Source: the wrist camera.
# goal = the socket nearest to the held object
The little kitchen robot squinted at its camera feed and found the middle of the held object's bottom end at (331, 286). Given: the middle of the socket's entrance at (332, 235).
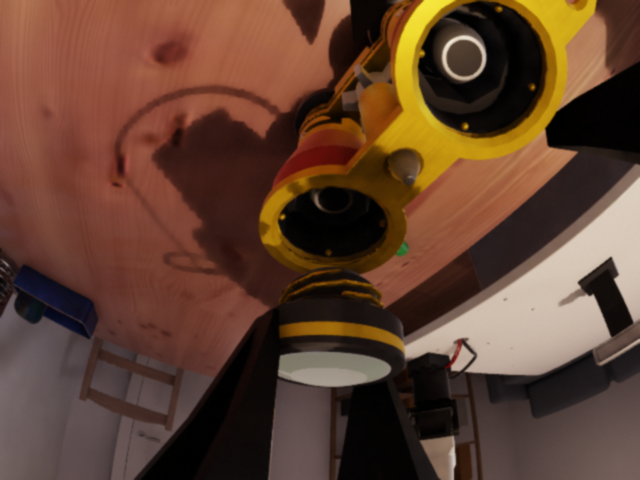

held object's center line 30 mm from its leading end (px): (329, 358)
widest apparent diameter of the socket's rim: 121 px
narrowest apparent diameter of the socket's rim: 83 px
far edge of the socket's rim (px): (332, 271)
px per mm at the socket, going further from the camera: 1.9
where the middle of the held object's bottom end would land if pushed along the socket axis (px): (332, 270)
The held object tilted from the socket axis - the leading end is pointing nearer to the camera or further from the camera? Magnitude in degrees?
0 degrees
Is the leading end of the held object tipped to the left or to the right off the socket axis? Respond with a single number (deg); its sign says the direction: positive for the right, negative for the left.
1
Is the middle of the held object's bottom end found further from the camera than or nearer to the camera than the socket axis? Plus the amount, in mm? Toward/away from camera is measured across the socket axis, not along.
further, 21.1 mm
